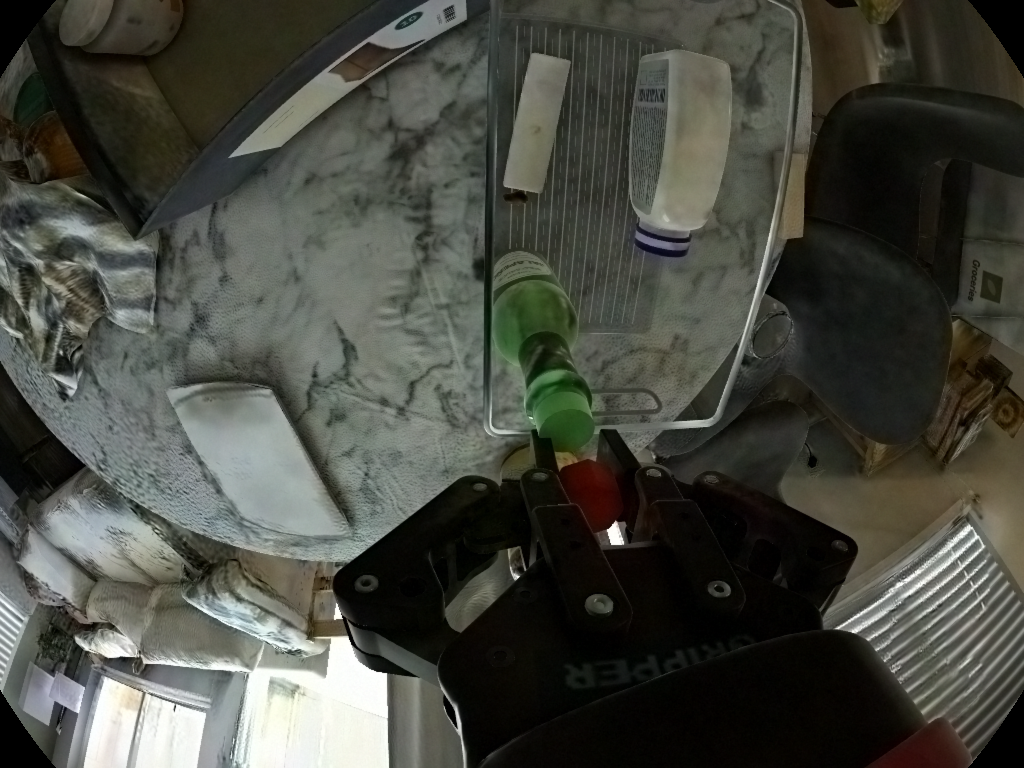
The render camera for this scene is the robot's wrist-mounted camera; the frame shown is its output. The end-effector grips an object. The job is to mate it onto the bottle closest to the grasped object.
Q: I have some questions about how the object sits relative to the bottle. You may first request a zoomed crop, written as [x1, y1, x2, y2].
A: [500, 350, 680, 530]
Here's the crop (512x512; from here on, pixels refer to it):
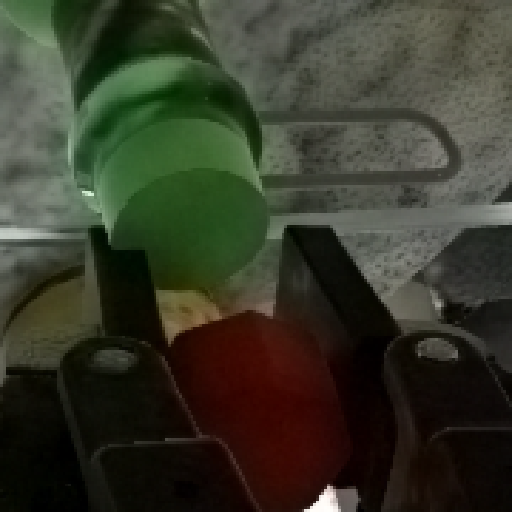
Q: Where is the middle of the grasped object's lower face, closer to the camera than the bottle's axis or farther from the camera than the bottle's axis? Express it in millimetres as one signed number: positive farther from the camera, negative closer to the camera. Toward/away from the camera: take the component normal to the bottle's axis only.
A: 9
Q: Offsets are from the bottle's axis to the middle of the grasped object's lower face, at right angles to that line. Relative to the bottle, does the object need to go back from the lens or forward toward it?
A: Forward toward the lens, 9 mm.
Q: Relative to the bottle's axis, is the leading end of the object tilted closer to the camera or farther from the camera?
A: Farther
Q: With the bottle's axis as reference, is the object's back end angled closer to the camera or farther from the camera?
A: Closer
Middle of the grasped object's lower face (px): (238, 391)
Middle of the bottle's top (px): (191, 233)
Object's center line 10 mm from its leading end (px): (252, 442)
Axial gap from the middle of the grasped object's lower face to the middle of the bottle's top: 21 mm
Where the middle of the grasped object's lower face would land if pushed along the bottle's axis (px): (205, 279)
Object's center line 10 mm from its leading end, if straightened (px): (256, 452)
